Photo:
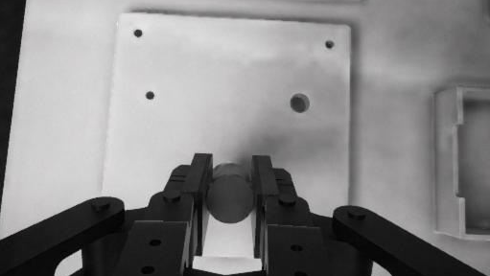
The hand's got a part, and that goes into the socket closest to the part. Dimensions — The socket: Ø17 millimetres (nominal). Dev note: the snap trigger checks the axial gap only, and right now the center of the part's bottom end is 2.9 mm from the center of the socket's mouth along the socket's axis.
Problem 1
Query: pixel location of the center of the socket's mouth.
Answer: (227, 181)
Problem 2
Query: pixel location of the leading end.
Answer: (231, 181)
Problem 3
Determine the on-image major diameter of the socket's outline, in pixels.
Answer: 39
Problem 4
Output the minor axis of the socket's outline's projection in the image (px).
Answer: 38
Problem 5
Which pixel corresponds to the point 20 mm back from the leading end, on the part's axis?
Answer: (231, 187)
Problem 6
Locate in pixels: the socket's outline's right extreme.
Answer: (246, 181)
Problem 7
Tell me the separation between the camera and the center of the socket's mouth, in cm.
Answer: 18.4 cm
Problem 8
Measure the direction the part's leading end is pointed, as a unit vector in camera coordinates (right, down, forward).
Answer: [0.00, 0.04, 1.00]
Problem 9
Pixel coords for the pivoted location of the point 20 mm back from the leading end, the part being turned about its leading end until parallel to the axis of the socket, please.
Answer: (232, 182)
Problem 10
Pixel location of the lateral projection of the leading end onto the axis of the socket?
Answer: (227, 181)
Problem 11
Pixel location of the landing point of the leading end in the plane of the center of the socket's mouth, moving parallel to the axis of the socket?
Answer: (231, 181)
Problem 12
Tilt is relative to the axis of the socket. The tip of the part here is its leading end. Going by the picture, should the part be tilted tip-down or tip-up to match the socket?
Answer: tip-down
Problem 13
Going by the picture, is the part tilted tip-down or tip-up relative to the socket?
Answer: tip-up
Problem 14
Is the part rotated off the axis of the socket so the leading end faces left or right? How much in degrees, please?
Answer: 1 degree right
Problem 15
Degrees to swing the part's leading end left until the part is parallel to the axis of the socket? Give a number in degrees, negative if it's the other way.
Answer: 1
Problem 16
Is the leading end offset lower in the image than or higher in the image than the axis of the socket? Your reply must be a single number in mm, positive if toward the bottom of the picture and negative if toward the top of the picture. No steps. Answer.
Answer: -0.2
